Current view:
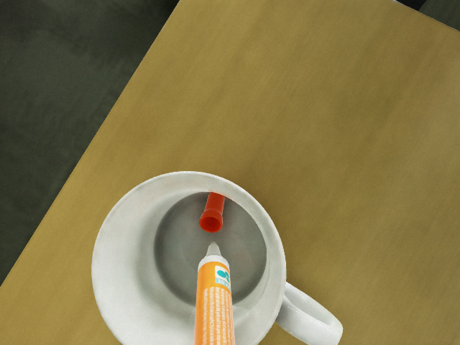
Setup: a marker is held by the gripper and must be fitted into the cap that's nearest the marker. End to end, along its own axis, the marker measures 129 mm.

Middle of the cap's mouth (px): [210, 224]
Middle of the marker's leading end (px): [213, 243]
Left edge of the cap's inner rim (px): [201, 222]
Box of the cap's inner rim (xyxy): [201, 216, 220, 231]
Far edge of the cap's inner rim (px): [209, 230]
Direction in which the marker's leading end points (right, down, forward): [-0.05, -0.33, 0.94]
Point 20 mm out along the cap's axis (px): [206, 246]
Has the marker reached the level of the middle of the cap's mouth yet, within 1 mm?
No
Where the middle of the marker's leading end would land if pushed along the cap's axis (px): [217, 221]
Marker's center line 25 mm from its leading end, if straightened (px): [207, 277]
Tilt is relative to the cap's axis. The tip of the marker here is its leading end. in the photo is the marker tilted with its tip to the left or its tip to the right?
left
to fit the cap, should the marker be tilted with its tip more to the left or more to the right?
right
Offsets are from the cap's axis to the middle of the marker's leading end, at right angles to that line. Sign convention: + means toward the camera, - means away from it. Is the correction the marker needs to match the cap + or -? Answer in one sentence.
The correction is -.
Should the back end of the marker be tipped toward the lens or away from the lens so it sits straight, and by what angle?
Away from the lens, 17°
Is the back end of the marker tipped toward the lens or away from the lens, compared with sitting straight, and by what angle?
Toward the lens, 17°
